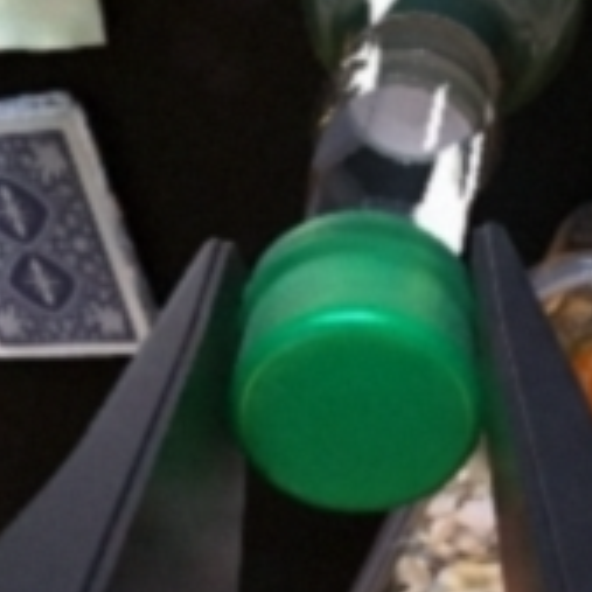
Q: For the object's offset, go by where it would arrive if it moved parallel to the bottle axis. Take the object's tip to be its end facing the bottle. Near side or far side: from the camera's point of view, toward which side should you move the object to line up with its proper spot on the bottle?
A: Near side

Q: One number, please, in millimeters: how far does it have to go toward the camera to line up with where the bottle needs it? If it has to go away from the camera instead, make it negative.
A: +2.3 mm

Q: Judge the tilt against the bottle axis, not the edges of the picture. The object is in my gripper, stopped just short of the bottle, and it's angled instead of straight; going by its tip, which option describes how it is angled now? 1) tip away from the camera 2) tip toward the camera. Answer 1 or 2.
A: 1

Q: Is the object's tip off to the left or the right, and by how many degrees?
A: The left, 6°
